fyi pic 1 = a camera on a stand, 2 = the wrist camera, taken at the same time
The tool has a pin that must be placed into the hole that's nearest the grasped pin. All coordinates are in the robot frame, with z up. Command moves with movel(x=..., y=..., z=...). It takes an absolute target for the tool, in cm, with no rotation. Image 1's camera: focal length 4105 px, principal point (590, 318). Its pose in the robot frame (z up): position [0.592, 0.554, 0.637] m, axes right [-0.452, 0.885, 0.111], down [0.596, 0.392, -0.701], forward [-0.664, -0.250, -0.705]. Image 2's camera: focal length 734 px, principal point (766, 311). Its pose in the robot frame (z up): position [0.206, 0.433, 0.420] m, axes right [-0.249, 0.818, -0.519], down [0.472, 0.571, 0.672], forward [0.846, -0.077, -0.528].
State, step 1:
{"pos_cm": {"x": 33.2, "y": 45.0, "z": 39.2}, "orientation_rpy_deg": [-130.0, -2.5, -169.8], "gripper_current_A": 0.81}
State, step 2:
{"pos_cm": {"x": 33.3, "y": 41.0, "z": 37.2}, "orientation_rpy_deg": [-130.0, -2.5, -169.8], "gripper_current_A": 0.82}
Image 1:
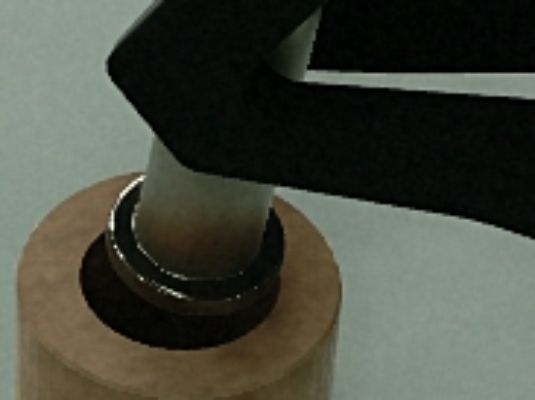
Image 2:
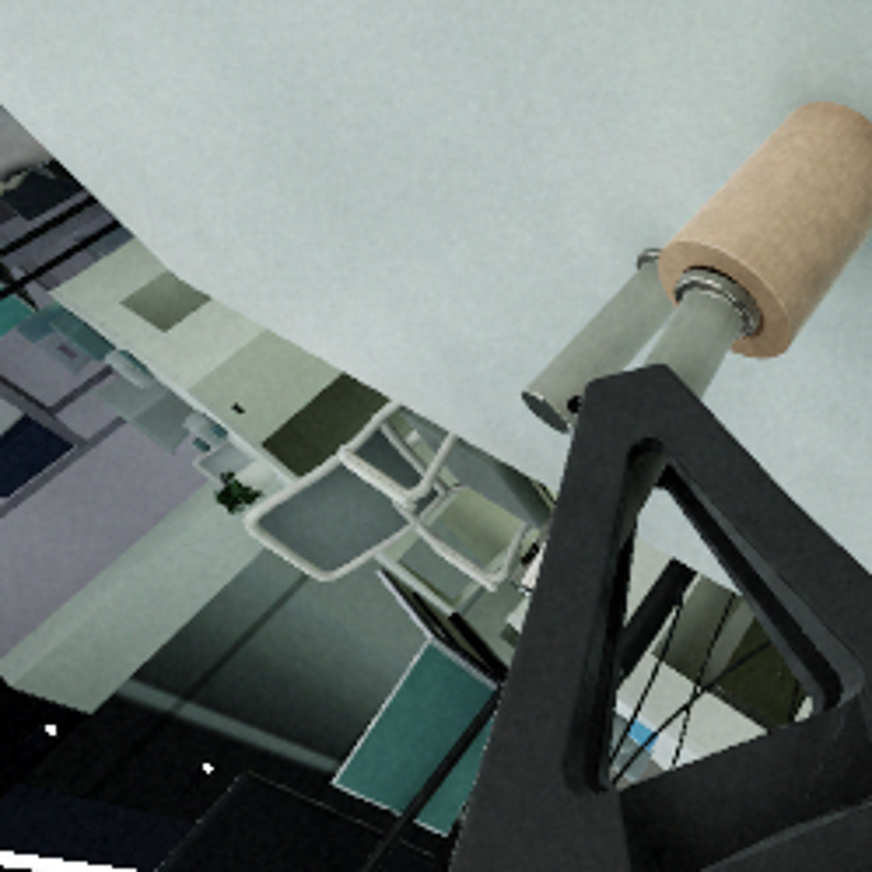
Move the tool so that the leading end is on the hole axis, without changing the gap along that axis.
movel(x=33.6, y=41.0, z=37.2)

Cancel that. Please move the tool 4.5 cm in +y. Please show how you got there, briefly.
Now at {"x": 33.3, "y": 41.0, "z": 37.2}
Move by {"x": 0.0, "y": 4.5, "z": 0.0}
x: 33.3 + 0.0 = 33.3
y: 41.0 + 4.5 = 45.5
z: 37.2 + 0.0 = 37.2
Answer: movel(x=33.3, y=45.5, z=37.2)

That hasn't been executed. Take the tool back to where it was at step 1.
movel(x=33.2, y=45.0, z=39.2)
